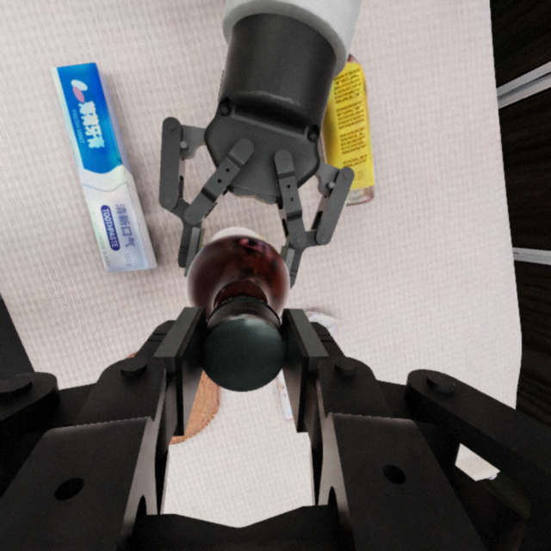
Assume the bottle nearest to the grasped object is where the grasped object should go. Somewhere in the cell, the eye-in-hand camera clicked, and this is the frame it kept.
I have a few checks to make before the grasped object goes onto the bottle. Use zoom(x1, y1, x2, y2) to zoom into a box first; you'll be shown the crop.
zoom(180, 260, 320, 400)
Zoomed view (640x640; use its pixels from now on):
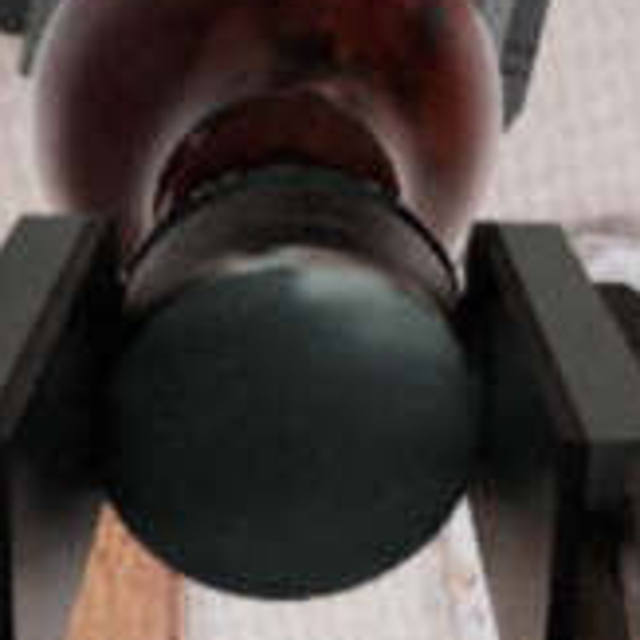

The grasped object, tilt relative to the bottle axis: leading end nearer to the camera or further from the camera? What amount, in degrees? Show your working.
If it were straight, the grasped object would be seen about 21° from end-on
It's seen about 27° from end-on
Its rear end leans 27 - 21 = 6° further from the camera, so its leading end points nearer to the camera
Answer: 6 deg nearer

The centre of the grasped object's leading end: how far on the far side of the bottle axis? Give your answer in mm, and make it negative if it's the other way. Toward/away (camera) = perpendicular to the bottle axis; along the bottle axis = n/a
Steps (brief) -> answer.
Leading end at (291, 329), bottle at (282, 256)
Gap along the axis ≈ 9.1 mm
Pushed straight on, it lands at (289, 292)
Its miss has a component of 37.1 px further from the camera
Scale that way ≈ 10.4 px/mm
Offset = 37.1 / 10.4 = 3.6 mm
Answer: 3.6

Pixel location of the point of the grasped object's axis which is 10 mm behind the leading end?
(291, 388)

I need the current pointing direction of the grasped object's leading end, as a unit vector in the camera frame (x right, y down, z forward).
[-0.10, -0.28, 0.96]

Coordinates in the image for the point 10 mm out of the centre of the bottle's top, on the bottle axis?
(285, 293)
